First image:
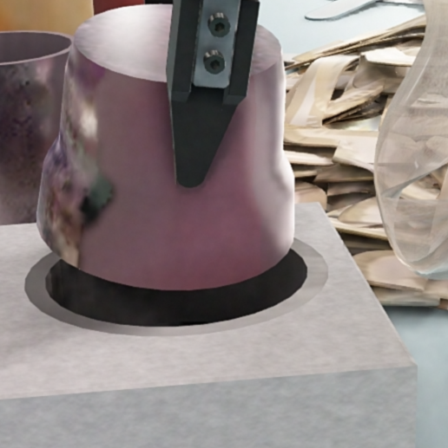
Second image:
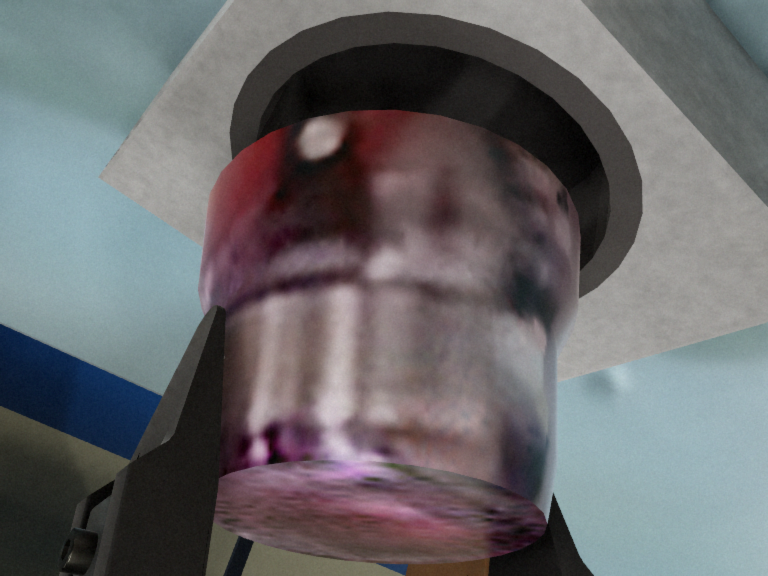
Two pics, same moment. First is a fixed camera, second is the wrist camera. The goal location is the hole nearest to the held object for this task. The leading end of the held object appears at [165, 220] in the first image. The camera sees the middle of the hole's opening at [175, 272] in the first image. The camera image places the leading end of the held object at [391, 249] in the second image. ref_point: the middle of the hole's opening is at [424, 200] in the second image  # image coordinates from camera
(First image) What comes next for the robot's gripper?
Swing the held object's tail end 6 degrees left and 10 degrees farther from the camera, pivoting on its leading end. Move the held object 2.4 mm right and 2.9 mm closer to the camera. Then slide it straight in.
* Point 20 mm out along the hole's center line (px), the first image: [172, 214]
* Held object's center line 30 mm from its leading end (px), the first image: [171, 136]
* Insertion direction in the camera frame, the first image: [0.05, 0.92, 0.40]
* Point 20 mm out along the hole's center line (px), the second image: [404, 263]
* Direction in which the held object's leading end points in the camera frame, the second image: [0.06, -0.83, 0.56]
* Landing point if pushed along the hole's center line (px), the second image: [409, 196]
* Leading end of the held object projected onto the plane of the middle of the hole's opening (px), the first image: [168, 269]
